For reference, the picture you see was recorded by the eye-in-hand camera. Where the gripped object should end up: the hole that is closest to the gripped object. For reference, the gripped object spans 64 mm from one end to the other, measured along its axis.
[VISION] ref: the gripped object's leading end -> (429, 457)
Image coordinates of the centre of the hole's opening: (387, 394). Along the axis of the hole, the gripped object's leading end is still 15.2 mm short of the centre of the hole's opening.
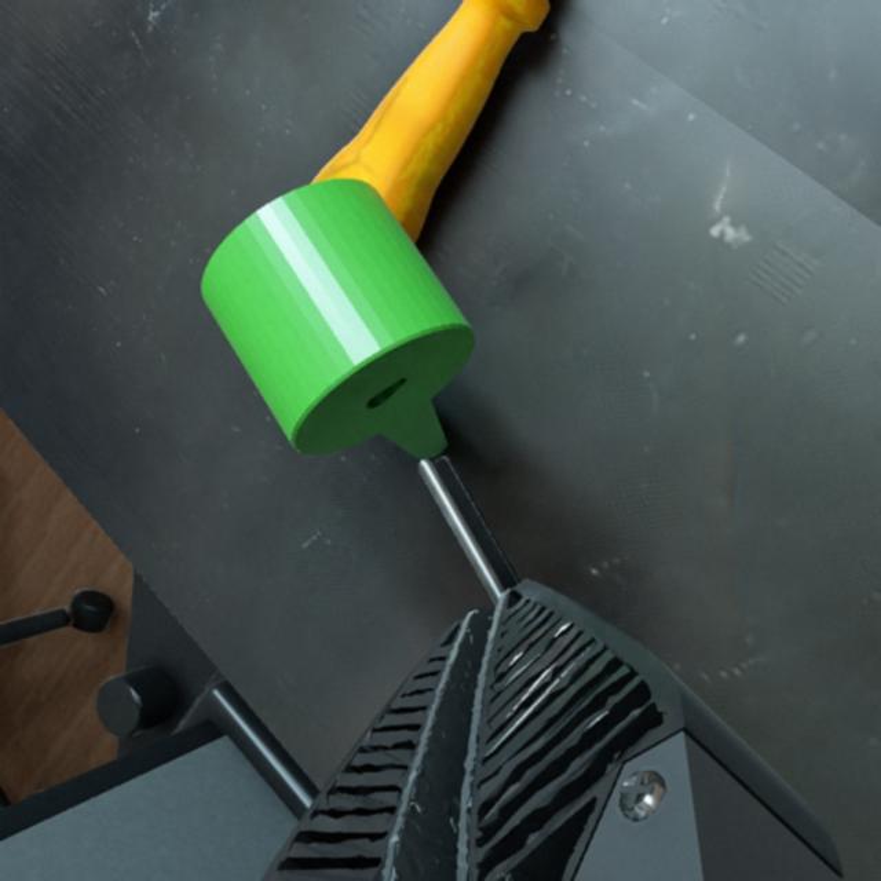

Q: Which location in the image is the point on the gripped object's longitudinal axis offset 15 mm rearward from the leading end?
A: (477, 541)
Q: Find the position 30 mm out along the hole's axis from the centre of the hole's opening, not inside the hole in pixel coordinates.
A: (484, 545)
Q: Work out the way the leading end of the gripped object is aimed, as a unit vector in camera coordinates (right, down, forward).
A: [-0.48, -0.84, 0.24]
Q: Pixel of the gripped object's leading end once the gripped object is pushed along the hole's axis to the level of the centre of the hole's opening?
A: (378, 378)
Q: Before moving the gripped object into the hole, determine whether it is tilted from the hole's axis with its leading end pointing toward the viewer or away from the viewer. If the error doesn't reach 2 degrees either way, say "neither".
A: neither
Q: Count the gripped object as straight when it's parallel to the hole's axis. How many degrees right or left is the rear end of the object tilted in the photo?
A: 3° left.
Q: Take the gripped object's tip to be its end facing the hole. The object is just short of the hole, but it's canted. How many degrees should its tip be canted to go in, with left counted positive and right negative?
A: +3°
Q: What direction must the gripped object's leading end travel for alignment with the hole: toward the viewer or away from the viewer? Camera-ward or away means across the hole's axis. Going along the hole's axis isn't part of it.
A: Away
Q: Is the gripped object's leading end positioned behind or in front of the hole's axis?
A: In front
